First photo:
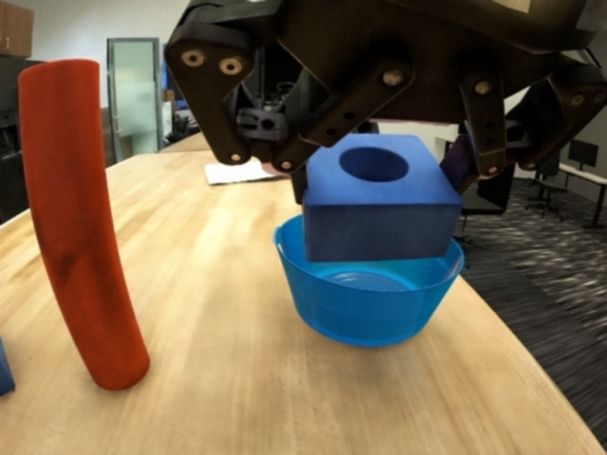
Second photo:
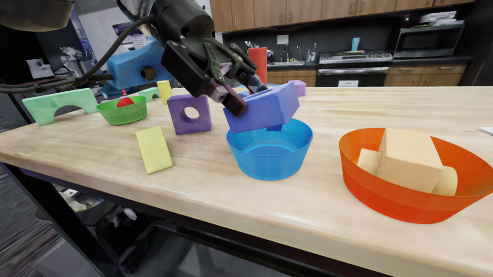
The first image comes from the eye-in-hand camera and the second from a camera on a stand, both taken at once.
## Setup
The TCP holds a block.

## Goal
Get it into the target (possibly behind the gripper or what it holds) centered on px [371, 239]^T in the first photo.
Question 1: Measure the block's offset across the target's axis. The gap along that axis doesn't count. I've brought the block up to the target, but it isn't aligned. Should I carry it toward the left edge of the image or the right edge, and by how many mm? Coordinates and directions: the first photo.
The right edge, 4.7 mm
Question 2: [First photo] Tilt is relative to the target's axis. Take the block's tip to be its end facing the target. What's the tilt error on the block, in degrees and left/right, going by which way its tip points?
2° left
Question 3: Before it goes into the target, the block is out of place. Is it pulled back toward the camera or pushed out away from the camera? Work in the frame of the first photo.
Pulled back
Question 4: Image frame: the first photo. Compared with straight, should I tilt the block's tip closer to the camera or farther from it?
Closer to the camera.
